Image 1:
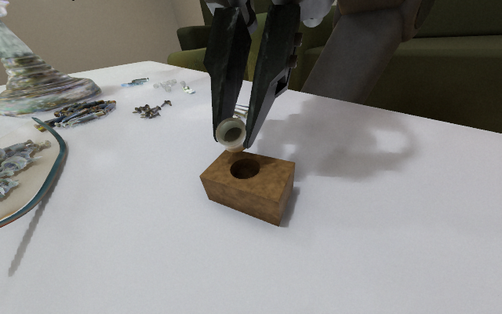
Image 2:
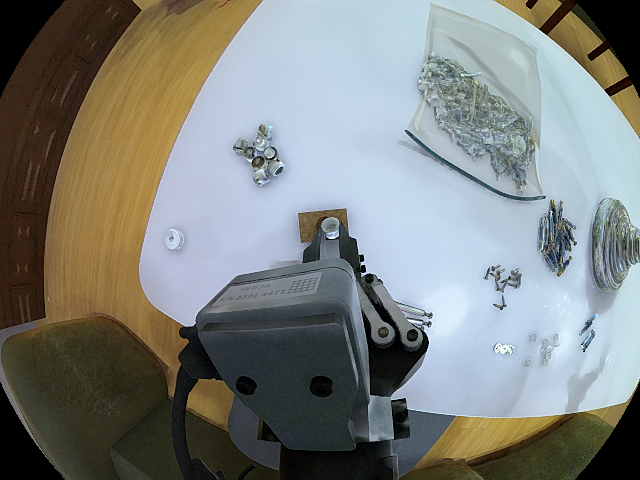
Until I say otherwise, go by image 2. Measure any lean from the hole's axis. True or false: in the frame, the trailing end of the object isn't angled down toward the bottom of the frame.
True
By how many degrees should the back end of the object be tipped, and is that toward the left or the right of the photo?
11°, toward the right.
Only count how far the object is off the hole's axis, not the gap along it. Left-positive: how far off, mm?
-7.4 mm
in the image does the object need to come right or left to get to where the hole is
left
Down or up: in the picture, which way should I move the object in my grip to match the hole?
up
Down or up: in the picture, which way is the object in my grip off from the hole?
down
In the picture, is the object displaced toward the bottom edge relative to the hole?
Yes
